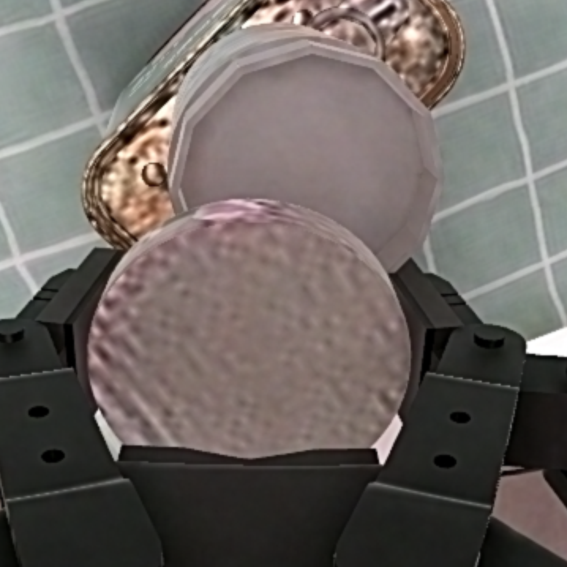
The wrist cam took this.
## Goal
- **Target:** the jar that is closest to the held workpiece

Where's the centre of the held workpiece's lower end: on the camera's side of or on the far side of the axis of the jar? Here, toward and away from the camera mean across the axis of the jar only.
far side

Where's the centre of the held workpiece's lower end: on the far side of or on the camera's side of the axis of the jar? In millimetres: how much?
22.2 mm to the far side

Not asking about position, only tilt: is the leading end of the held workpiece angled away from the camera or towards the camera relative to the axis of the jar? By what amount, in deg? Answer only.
3° away

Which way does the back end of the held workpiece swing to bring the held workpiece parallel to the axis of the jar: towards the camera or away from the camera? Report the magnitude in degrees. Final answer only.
3° away

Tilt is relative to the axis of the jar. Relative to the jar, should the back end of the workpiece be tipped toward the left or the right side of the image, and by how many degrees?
Toward the right side, 6 degrees

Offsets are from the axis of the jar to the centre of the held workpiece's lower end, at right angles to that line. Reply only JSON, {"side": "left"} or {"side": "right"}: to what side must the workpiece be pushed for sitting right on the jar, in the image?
{"side": "right"}

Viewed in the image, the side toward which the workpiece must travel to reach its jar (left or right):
Right
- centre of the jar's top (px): (311, 186)
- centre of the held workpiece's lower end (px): (249, 342)
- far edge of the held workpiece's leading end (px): (292, 456)
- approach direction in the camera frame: [-0.06, -0.26, 0.96]
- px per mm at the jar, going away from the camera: 5.4
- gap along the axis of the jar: 5.2 mm
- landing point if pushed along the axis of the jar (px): (246, 329)
